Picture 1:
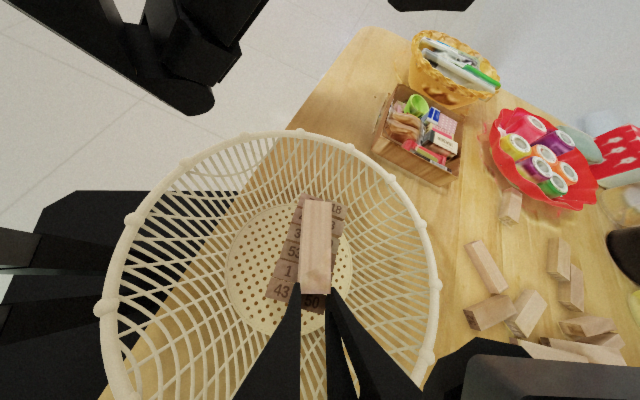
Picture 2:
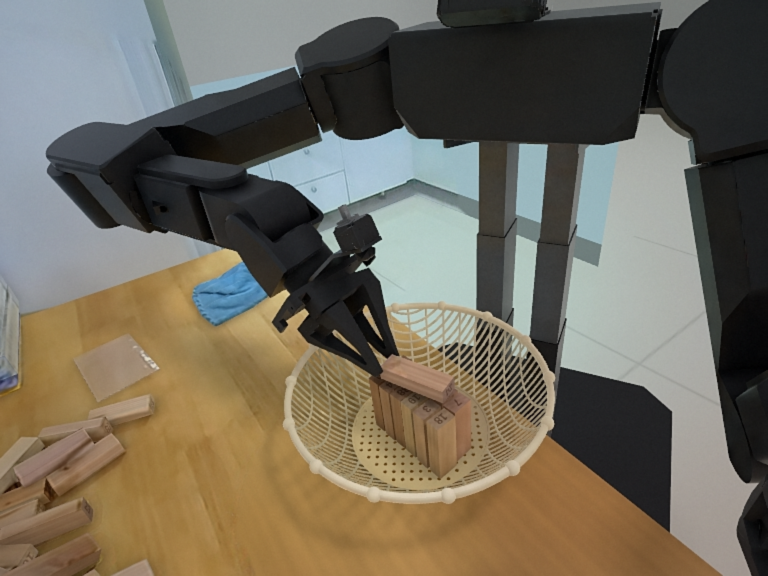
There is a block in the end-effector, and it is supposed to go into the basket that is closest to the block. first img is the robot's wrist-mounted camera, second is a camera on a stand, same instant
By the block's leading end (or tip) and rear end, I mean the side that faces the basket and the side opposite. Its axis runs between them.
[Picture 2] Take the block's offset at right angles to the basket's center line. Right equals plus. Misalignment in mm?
1.3 mm
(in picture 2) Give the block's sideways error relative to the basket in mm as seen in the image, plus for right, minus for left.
+1.3 mm
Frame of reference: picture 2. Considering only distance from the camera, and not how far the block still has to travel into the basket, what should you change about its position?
Move it farther from the camera
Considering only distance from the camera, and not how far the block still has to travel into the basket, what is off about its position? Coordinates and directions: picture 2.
It is too close to the camera
